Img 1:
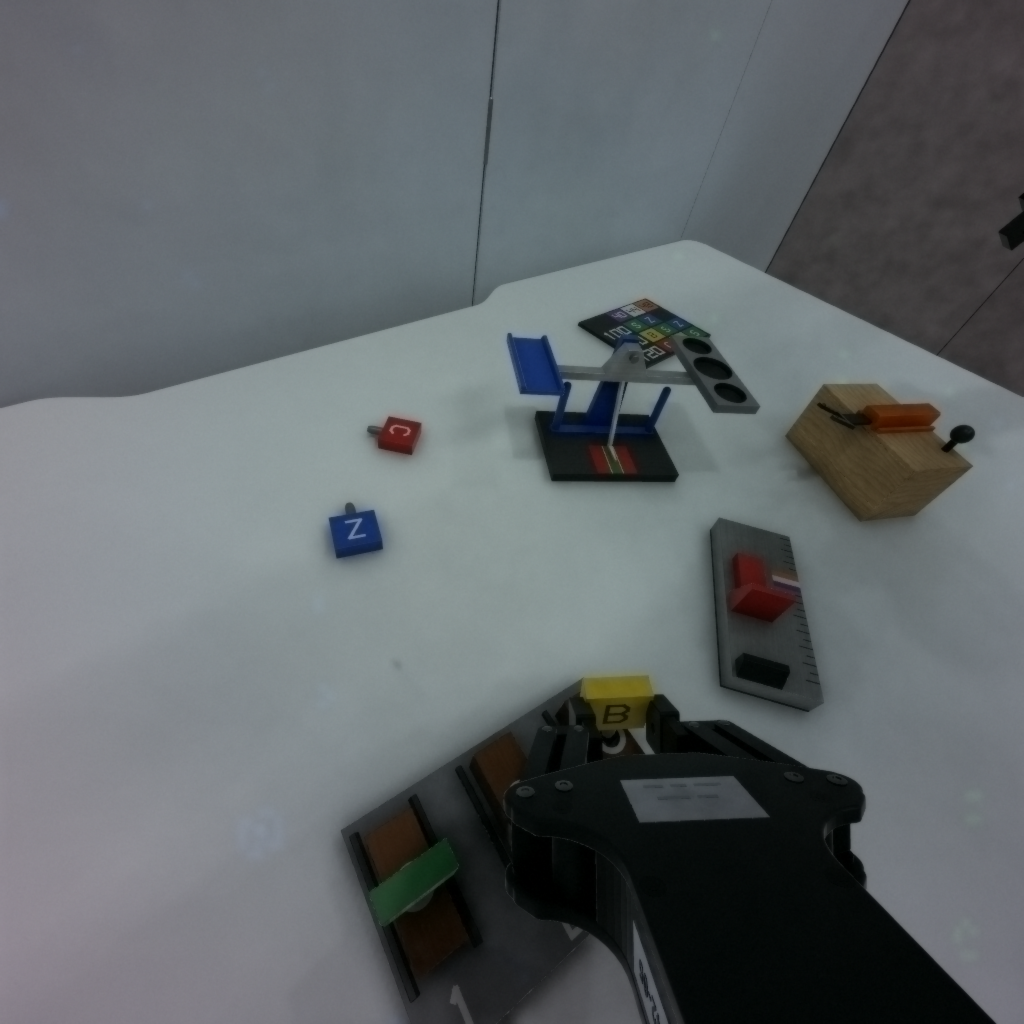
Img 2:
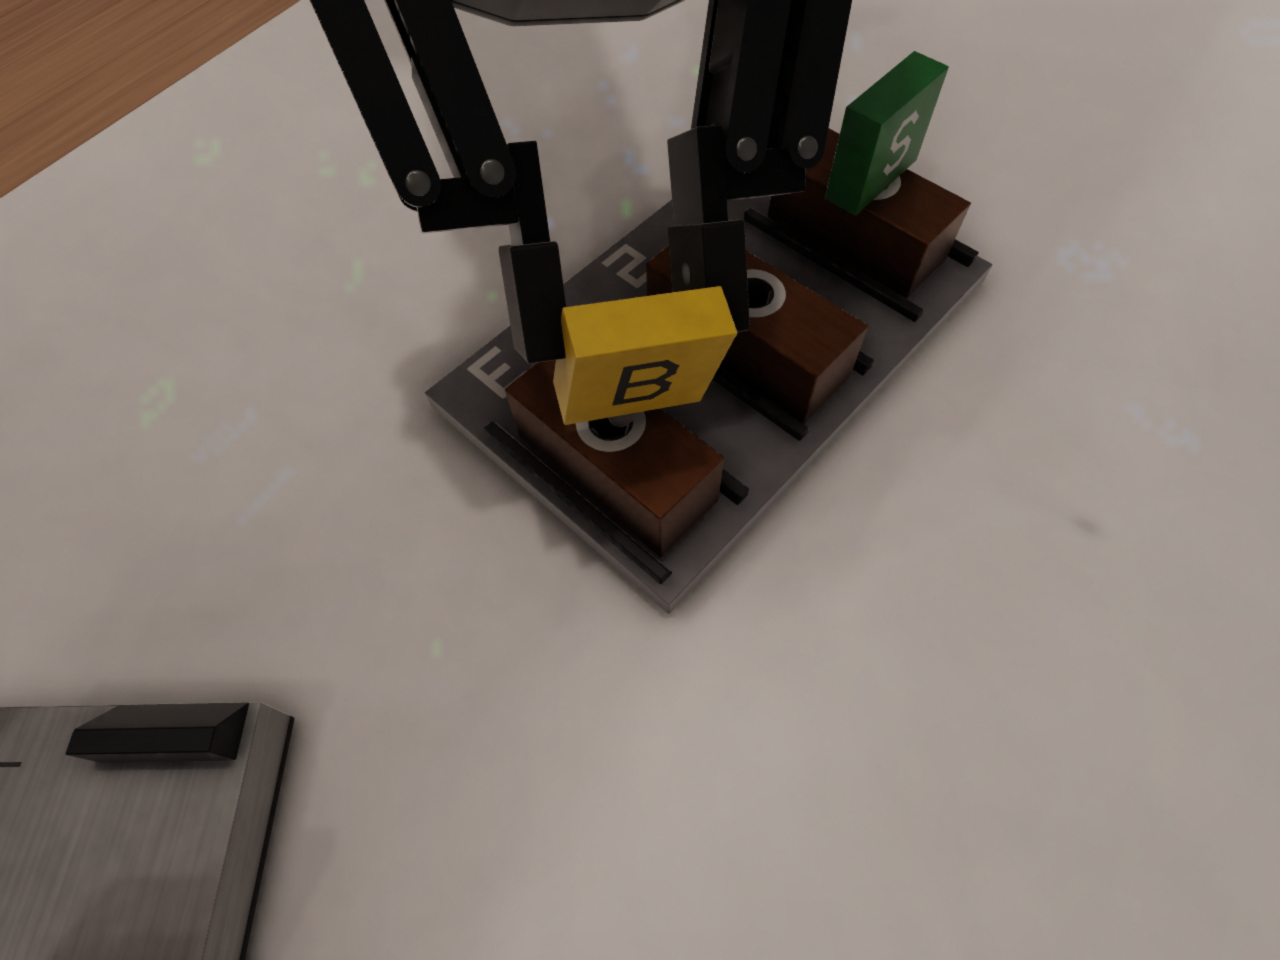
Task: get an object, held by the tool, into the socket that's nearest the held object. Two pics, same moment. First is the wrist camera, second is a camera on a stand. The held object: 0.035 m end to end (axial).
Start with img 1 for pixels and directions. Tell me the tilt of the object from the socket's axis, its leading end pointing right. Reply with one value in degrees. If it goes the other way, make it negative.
9
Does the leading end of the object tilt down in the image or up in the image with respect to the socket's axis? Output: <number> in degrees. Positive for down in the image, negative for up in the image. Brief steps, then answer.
Leading end at (607, 732)
30 mm back along its center line: (616, 693)
If it were straight, that would be at (630, 708)
The difference has a component of 14.7 px up in the image
At about 2.64 px/mm, that's 14.7 / 2.64 = 5.6 mm
Its rear end leans asin(5.6 / 30) = 11° that way, so its leading end points down in the image
Answer: 11
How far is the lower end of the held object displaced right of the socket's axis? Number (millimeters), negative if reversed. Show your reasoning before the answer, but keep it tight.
Leading end at (607, 732), socket at (610, 736)
Gap along the axis ≈ 2.0 mm
Pushed straight in, it lands at (605, 734)
Its miss has a component of 3.9 px left
Scale that way ≈ 2.24 px/mm
Offset = 3.9 / 2.24 = 1.7 mm
Answer: -1.7
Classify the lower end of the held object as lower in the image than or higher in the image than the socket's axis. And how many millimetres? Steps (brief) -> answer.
Leading end at (607, 732), socket at (610, 736)
Gap along the axis ≈ 2.0 mm
Pushed straight in, it lands at (605, 734)
Its miss has a component of 1.9 px up in the image
Scale that way ≈ 2.47 px/mm
Offset = 1.9 / 2.47 = 0.8 mm
Answer: 0.8 mm higher
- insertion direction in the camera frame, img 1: [-0.15, 0.65, 0.74]
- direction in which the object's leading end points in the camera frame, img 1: [0.00, 0.79, 0.62]
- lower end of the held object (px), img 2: (619, 417)
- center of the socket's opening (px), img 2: (610, 421)
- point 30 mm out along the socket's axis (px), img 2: (599, 320)
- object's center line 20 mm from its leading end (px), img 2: (635, 367)
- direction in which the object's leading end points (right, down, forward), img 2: [-0.17, 0.34, 0.92]
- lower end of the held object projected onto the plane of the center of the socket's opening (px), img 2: (619, 422)
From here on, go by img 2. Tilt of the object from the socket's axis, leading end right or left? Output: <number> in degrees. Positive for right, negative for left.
-10
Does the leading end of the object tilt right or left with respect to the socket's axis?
left
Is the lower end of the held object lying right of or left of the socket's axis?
right
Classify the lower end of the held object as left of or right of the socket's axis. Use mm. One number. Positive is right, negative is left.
1.8
